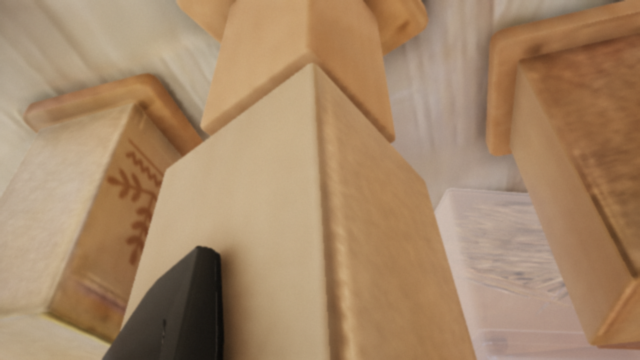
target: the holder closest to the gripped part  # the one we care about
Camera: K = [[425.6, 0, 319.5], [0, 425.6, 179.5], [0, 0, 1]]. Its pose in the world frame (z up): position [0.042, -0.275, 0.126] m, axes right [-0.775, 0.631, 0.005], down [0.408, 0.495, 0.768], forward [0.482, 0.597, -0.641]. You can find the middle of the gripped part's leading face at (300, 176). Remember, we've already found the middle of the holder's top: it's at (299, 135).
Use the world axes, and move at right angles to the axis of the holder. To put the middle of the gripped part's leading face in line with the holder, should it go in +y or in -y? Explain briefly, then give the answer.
Move right ≈ -0.4 mm, along [-0.74, 0.68, 0.00]
Move away from the camera ≈ -8.7 mm, along [0.68, 0.74, 0.00]
y: -0.4 × 0.68 + -8.7 × 0.74 = -6.7 mm
Answer: -y

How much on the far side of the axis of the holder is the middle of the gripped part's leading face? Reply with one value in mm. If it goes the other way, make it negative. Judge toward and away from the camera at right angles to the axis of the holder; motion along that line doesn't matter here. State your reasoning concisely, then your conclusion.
Leading end at (300, 176), holder at (299, 135)
Gap along the axis ≈ 4.5 mm
Pushed straight on, it lands at (300, 161)
Its miss has a component of 26.8 px away from the camera
Scale that way ≈ 3.07 px/mm
Offset = 26.8 / 3.07 = 8.7 mm
Answer: 8.7

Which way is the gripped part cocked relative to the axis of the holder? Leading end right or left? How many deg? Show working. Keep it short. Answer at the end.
Leading end at (300, 176)
30 mm back along its center line: (302, 297)
If it were straight, that would be at (295, 301)
The difference has a component of 6.3 px right
At about 5.52 px/mm, that's 6.3 / 5.52 = 1.1 mm
Its tail end leans asin(1.1 / 30) = 2° that way, so its leading end points left
Answer: 2° left

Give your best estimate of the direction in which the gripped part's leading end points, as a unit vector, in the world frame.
[0.06, 0.01, -1.00]

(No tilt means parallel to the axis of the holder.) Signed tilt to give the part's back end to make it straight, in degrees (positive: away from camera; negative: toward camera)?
+3°

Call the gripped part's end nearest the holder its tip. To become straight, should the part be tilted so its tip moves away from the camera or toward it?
It should be tilted so its tip moves toward the camera.

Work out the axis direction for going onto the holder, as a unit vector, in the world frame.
[0.00, 0.00, -1.00]
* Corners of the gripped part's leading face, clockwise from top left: (162, 170), (313, 59), (427, 182), (291, 250)
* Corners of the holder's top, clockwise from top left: (196, 128), (308, 45), (399, 141), (293, 196)
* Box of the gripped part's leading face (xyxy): [162, 59, 427, 250]
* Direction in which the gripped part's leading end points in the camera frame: [-0.05, -0.73, 0.68]
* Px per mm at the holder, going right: 4.6
